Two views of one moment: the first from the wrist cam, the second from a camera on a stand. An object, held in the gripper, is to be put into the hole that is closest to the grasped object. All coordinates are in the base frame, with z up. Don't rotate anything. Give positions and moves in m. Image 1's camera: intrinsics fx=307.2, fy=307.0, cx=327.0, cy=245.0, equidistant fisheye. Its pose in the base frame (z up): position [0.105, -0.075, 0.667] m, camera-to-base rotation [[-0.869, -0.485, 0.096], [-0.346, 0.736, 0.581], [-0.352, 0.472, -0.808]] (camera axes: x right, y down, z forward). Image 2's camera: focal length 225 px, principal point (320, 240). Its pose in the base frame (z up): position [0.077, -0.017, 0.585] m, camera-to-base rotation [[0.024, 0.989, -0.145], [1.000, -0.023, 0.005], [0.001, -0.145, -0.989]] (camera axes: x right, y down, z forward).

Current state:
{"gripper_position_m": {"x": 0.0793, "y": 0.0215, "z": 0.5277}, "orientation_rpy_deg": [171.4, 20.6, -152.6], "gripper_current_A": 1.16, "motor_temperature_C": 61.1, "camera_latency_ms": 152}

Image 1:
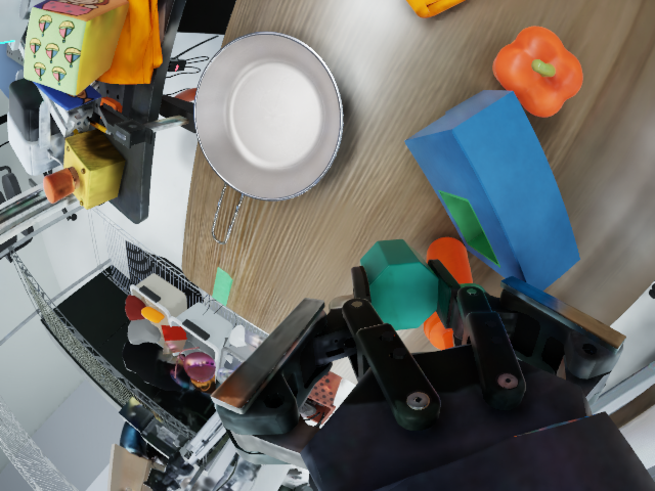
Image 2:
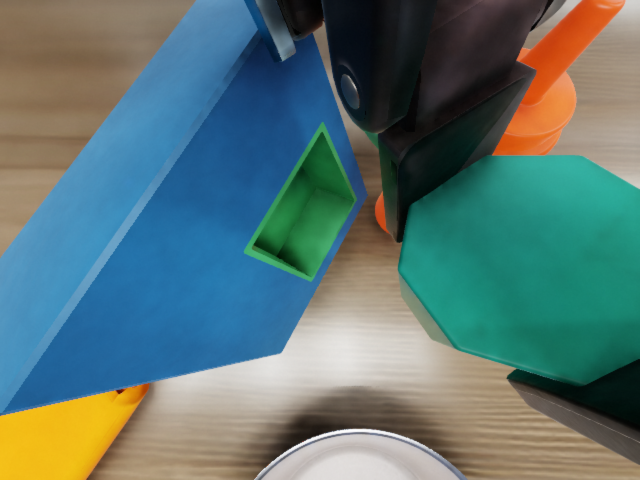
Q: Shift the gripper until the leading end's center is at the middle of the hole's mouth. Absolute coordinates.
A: {"x": 0.0634, "y": -0.0028, "z": 0.5120}
